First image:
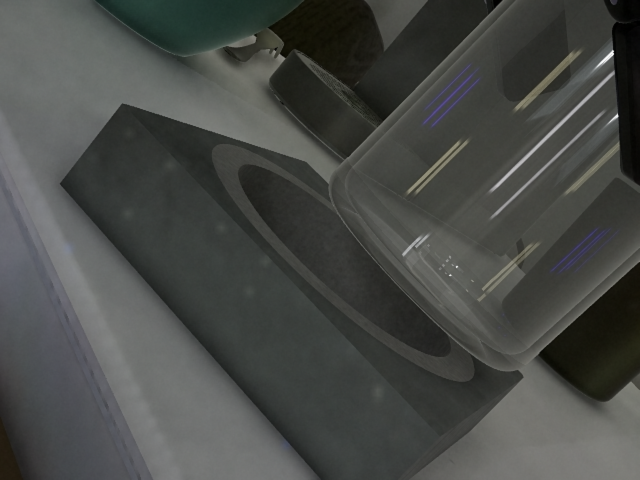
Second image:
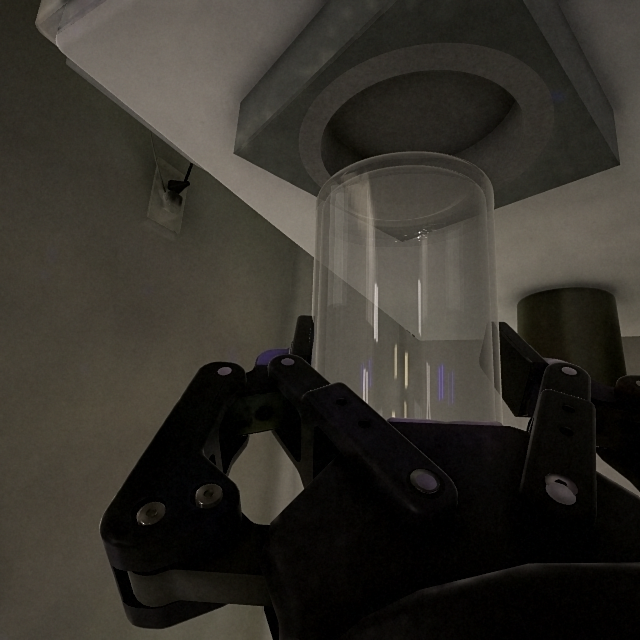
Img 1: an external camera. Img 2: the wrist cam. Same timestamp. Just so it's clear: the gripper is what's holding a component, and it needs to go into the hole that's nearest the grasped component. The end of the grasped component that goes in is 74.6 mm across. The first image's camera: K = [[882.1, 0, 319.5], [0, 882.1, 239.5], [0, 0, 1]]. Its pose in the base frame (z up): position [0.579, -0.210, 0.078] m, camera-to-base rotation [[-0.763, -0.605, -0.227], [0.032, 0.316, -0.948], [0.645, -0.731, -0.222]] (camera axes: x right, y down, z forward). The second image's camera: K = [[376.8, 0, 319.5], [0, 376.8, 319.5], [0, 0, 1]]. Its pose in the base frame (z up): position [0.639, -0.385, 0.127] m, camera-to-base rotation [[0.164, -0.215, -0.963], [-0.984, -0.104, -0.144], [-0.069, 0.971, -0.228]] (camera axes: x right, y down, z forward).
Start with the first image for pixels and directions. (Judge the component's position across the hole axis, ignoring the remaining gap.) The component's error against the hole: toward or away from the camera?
Away
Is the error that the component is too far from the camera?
Yes
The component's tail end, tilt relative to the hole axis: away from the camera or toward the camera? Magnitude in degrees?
4° away
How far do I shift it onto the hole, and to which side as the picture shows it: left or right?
18.0 mm to the left
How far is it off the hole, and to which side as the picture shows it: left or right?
18.0 mm to the right
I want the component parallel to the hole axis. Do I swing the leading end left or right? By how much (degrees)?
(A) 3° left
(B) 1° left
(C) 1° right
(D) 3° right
D
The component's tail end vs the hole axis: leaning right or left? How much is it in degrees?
3° right
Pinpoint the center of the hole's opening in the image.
(347, 256)
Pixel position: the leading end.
(413, 281)
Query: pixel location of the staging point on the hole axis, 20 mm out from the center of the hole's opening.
(395, 202)
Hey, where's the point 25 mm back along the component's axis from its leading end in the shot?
(478, 218)
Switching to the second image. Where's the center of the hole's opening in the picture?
(416, 154)
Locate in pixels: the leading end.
(400, 193)
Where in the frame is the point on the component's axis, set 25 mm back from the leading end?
(400, 248)
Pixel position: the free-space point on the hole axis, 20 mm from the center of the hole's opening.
(415, 199)
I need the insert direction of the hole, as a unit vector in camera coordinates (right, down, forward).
[0.07, -0.97, 0.23]
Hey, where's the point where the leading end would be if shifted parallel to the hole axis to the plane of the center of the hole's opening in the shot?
(400, 182)
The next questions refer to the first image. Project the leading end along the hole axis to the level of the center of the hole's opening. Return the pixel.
(398, 296)
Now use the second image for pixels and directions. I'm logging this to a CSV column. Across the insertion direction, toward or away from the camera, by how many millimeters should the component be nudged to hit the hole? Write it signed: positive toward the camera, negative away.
18.3
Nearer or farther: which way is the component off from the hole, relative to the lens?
Farther
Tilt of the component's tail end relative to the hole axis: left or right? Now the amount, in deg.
1° right
